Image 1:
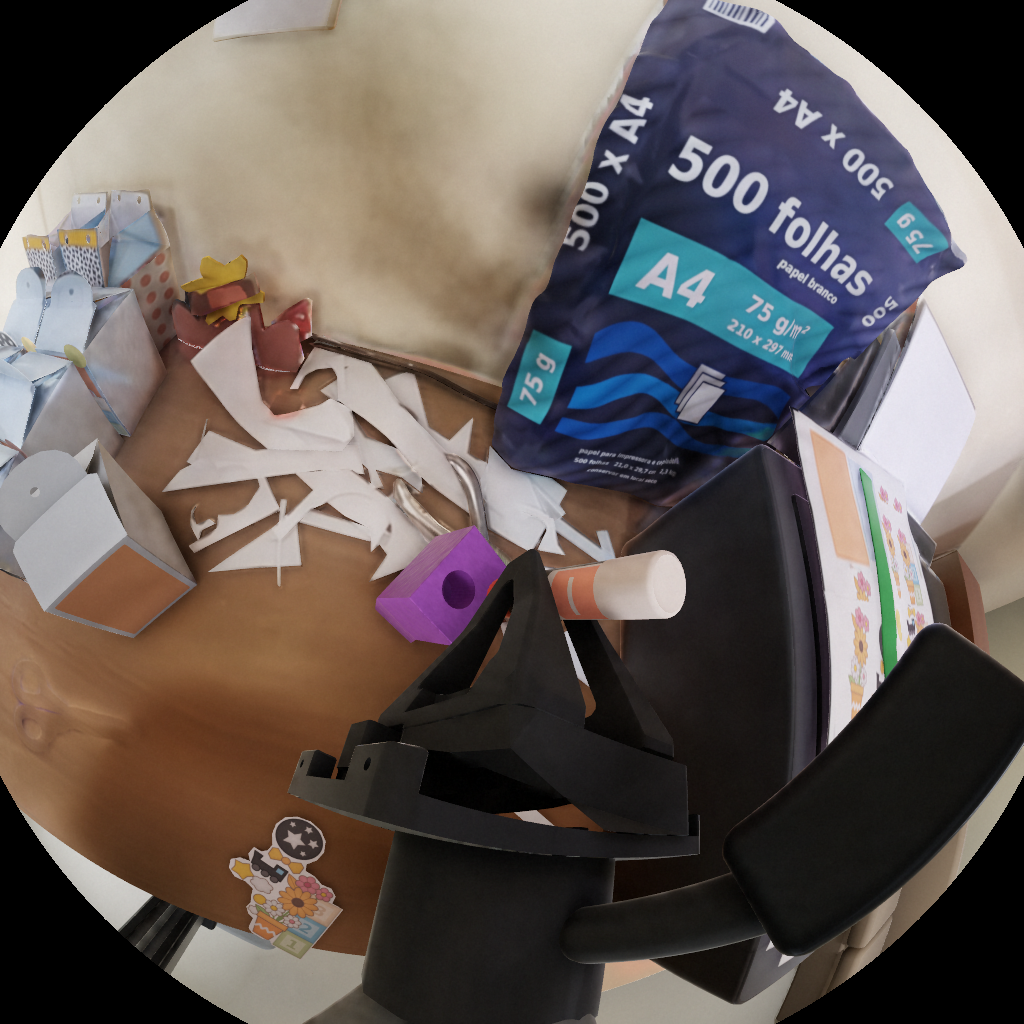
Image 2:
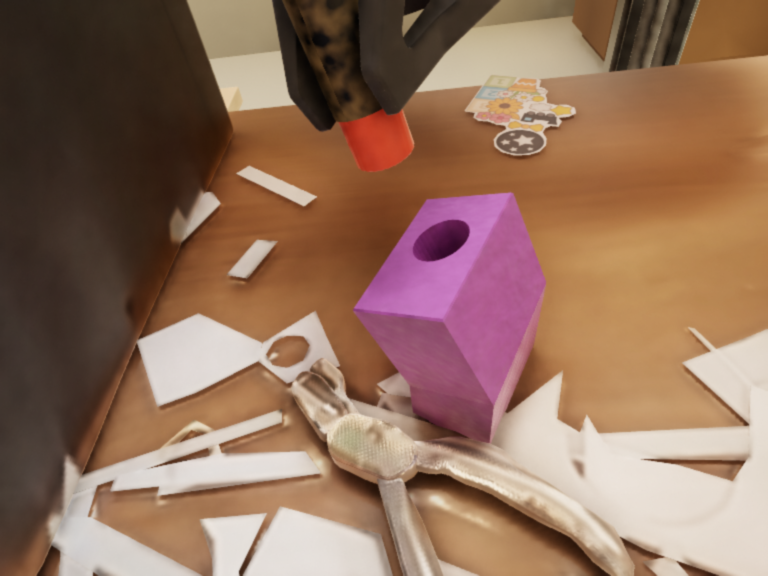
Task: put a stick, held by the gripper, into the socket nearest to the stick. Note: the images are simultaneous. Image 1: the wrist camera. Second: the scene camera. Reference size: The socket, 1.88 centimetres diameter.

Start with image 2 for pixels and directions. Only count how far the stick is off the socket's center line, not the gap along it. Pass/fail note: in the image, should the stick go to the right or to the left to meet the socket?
To the right
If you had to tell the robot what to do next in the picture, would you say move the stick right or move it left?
I'd say move it right.
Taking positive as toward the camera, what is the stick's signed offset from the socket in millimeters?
-4.4 mm
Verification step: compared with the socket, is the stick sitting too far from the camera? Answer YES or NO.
YES
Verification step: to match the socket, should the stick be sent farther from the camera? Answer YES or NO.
NO
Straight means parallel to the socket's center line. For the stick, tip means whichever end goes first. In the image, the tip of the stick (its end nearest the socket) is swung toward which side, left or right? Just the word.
left
